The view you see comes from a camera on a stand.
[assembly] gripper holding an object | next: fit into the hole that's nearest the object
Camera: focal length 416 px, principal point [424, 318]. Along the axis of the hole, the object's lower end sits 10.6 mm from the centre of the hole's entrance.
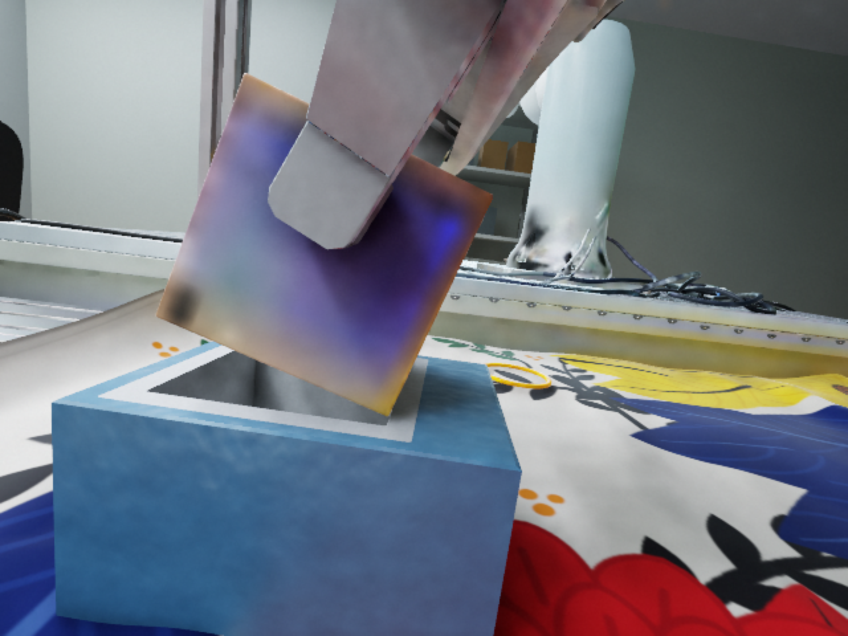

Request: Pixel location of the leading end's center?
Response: [306, 340]
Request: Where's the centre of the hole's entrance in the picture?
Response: [306, 373]
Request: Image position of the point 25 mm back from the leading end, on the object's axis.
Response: [339, 265]
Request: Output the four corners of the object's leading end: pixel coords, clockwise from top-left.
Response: [153, 316], [253, 289], [399, 355], [388, 418]
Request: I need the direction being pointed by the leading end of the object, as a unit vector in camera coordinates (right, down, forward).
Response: [-0.42, 0.89, 0.15]
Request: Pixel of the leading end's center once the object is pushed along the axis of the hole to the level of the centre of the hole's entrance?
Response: [304, 373]
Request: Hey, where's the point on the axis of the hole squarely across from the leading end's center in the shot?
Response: [308, 340]
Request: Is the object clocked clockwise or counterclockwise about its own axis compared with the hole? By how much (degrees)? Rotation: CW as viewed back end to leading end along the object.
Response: counterclockwise, 5 degrees
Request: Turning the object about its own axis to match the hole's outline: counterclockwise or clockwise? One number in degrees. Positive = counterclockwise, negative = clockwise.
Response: -5
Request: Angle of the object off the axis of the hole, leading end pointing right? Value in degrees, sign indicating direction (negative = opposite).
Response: -17
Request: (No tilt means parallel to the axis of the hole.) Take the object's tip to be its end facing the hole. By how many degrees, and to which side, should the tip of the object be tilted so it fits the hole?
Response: 17° to the right
